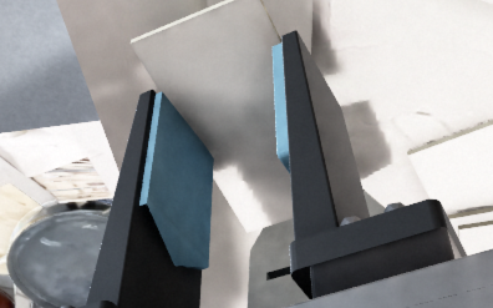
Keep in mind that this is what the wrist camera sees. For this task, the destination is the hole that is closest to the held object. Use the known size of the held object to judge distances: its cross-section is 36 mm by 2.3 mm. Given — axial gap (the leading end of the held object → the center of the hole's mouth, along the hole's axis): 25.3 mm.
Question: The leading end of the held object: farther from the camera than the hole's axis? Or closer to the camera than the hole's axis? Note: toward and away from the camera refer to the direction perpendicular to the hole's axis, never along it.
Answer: closer

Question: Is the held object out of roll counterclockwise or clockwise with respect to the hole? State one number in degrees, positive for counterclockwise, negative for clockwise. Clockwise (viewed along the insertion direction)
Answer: +0.4

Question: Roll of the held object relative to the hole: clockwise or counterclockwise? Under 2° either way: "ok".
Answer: ok

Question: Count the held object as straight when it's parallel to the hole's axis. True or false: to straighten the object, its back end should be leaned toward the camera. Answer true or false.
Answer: true

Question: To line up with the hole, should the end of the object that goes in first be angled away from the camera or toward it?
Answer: away

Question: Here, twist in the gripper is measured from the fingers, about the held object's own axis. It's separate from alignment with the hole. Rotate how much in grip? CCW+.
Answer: -1.9°

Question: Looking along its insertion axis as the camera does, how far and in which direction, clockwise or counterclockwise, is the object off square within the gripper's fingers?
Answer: It's 1.9° counterclockwise off square in the fingers.
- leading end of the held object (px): (300, 213)
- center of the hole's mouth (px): (318, 262)
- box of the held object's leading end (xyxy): [247, 193, 356, 232]
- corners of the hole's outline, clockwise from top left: (266, 272), (371, 243), (372, 250), (266, 280)
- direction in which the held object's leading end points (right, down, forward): [0.42, 0.77, 0.48]
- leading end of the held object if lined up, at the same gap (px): (288, 209)
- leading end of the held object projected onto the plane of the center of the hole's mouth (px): (330, 266)
